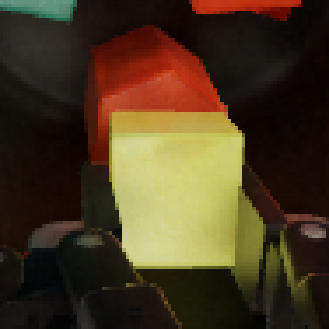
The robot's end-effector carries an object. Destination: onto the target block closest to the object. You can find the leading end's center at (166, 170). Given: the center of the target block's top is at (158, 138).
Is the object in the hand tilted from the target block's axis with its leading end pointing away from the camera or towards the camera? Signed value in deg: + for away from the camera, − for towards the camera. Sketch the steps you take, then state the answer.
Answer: Leading end at (166, 170)
20 mm back along its center line: (172, 193)
If it were straight, that would be at (178, 213)
The difference has a component of 18.8 px towards the camera
At about 3.36 px/mm, that's 18.8 / 3.36 = 5.6 mm
Its rear end leans asin(5.6 / 20) = 16° that way, so its leading end points away from the camera
Final answer: 16
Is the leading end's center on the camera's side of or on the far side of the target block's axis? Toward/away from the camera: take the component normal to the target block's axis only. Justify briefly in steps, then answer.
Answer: Leading end at (166, 170), target block at (158, 138)
Gap along the axis ≈ 13.1 mm
Pushed straight on, it lands at (159, 146)
Its miss has a component of 8.2 px away from the camera
Scale that way ≈ 3.03 px/mm
Offset = 8.2 / 3.03 = 2.7 mm
Final answer: far side
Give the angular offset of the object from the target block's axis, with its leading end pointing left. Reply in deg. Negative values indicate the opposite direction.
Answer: 0
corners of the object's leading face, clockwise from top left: (109, 110), (224, 110), (218, 227), (110, 227)
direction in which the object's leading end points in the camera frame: [0.06, -0.29, 0.96]
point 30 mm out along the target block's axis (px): (176, 196)
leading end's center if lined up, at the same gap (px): (166, 161)
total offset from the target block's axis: 2.8 mm
